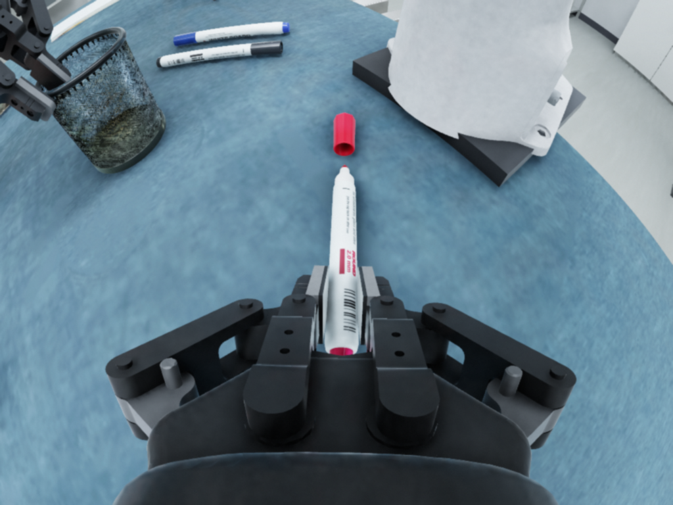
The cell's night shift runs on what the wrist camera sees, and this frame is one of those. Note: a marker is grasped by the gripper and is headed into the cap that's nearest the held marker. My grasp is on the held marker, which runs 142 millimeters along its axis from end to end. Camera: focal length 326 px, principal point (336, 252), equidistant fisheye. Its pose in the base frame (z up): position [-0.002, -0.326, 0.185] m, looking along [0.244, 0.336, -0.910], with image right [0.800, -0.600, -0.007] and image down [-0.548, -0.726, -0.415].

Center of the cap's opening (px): (344, 149)
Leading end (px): (344, 165)
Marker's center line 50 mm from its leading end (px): (344, 214)
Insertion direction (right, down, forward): [0.03, -0.91, 0.41]
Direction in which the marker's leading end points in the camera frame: [0.03, -0.78, 0.63]
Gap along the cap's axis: 13.0 mm
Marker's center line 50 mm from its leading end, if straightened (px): (343, 227)
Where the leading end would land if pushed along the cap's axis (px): (344, 152)
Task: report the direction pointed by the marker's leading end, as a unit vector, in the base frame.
[0.60, 0.76, -0.25]
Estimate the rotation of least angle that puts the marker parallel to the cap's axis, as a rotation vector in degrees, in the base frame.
[11, -9, 0]
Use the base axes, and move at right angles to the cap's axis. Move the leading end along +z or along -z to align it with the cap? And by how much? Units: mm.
+z, 2.9 mm
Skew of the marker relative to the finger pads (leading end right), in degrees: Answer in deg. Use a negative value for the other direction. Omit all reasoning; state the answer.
0
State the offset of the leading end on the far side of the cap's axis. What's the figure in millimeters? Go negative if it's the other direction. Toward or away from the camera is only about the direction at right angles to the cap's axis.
+3.0
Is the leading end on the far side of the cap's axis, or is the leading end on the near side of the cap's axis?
Far side
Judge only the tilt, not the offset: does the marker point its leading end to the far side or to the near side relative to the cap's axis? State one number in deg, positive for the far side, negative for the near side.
+14
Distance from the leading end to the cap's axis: 3.0 mm
